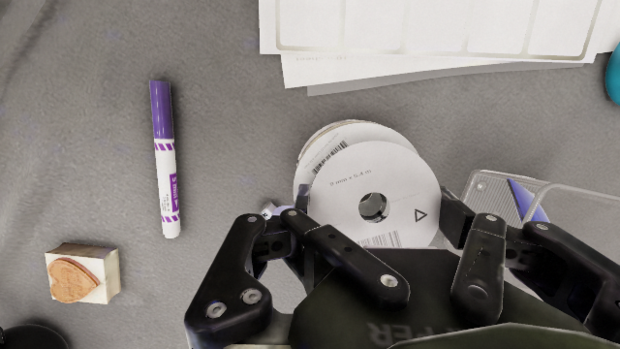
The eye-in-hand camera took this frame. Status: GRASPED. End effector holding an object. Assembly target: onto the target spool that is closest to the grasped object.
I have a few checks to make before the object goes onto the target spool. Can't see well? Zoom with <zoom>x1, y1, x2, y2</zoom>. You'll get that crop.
<zoom>250, 40, 520, 310</zoom>
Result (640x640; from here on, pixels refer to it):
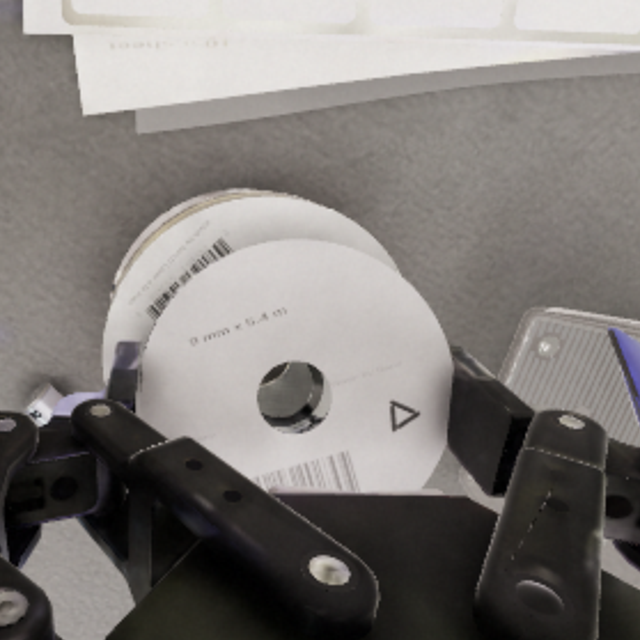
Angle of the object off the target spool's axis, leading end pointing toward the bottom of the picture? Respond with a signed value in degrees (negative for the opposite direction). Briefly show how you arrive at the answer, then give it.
Leading end at (279, 384)
10 mm back along its center line: (286, 391)
If it were straight, that would be at (288, 398)
The difference has a component of 5.9 px toward the top of the picture
At about 3.32 px/mm, that's 5.9 / 3.32 = 1.8 mm
Its tail end leans asin(1.8 / 10) = 10° that way, so its leading end points toward the bottom of the picture
So: 10
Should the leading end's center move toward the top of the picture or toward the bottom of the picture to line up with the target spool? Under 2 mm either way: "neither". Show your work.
Leading end at (279, 384), target spool at (259, 357)
Gap along the axis ≈ 12.5 mm
Pushed straight on, it lands at (268, 369)
Its miss has a component of 11.8 px toward the bottom of the picture
Scale that way ≈ 2.98 px/mm
Offset = 11.8 / 2.98 = 4.0 mm
So: Up
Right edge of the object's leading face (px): (420, 384)
